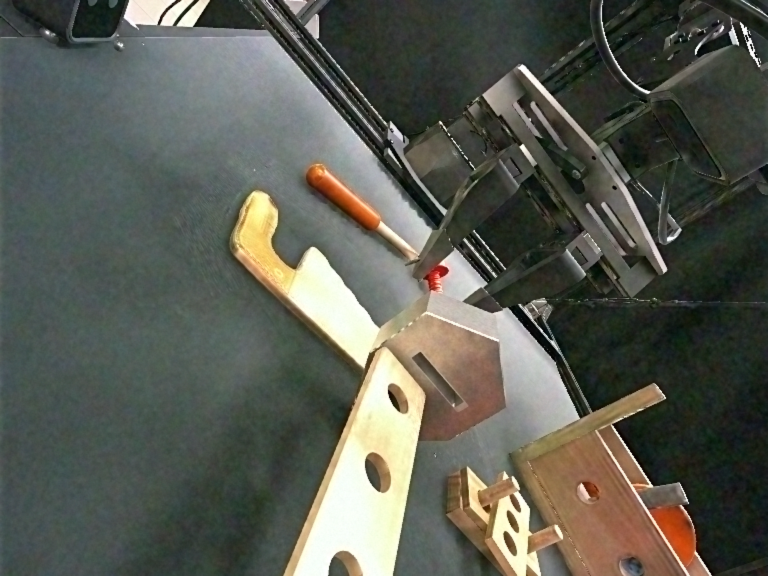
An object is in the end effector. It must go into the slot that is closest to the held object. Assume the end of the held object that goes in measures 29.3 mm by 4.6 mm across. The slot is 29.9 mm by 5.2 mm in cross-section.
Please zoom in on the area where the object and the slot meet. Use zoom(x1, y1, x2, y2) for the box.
zoom(280, 226, 630, 576)
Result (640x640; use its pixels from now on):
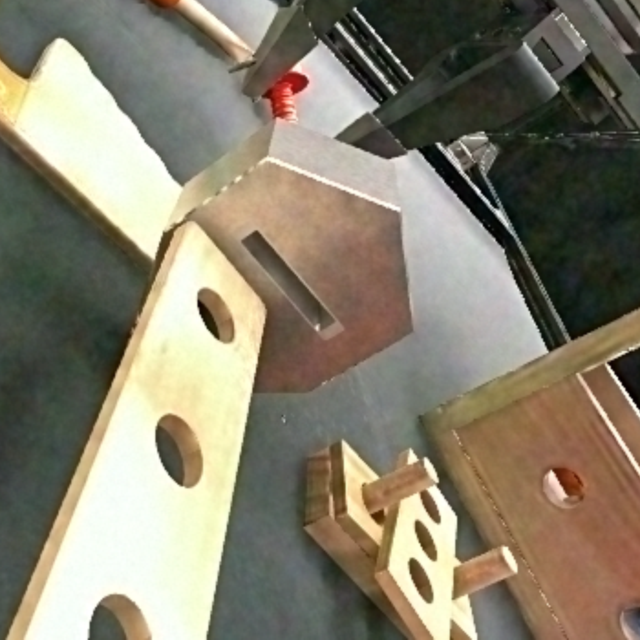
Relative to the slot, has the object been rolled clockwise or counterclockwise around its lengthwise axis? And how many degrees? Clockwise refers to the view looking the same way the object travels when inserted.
clockwise, 2°
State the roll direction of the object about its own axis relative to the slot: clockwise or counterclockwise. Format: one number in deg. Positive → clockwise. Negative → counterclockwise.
2
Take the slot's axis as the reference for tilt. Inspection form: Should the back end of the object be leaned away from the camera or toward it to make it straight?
The back end should be leaned 3° toward the camera.
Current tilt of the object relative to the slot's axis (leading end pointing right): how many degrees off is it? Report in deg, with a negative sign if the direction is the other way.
0
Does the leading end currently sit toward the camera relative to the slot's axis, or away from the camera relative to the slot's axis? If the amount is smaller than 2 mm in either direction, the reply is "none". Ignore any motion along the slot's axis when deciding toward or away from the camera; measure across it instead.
none
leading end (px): (222, 266)
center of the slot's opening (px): (288, 281)
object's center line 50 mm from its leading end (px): (178, 420)
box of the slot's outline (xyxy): [239, 229, 336, 332]
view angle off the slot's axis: 31°
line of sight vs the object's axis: 34°
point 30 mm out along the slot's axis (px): (278, 359)
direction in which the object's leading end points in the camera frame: [0.19, -0.38, 0.90]
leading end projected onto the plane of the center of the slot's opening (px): (224, 261)
